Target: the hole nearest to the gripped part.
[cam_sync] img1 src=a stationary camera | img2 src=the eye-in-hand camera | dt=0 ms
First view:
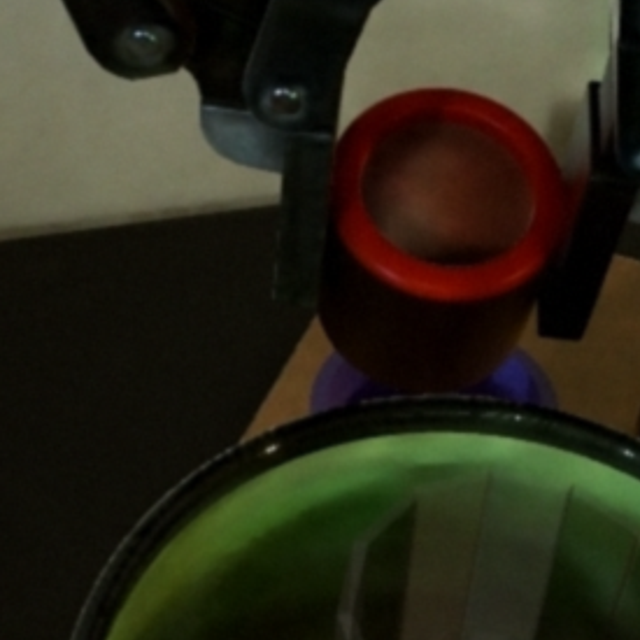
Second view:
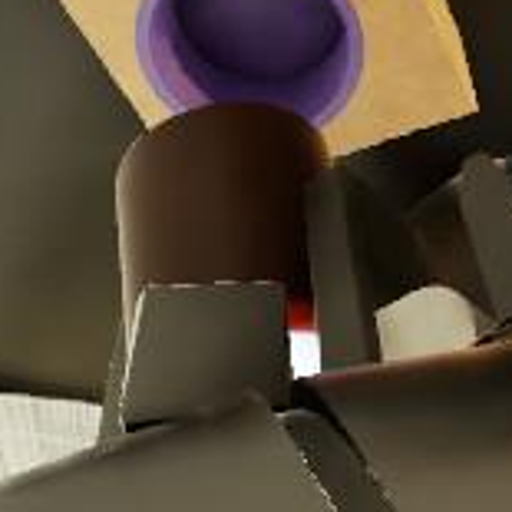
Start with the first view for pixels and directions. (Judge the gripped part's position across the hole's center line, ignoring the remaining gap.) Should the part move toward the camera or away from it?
away

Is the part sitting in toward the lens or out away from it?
in

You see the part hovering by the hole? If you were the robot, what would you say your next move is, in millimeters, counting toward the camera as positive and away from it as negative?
-5.8 mm

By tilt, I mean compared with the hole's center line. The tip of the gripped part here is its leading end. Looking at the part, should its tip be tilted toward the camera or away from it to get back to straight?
toward

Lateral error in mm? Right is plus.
-4.6 mm

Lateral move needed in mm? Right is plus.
4.6 mm

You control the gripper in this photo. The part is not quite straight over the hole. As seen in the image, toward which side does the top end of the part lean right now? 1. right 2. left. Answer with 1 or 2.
1

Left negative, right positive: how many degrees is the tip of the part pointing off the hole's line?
-5.1°
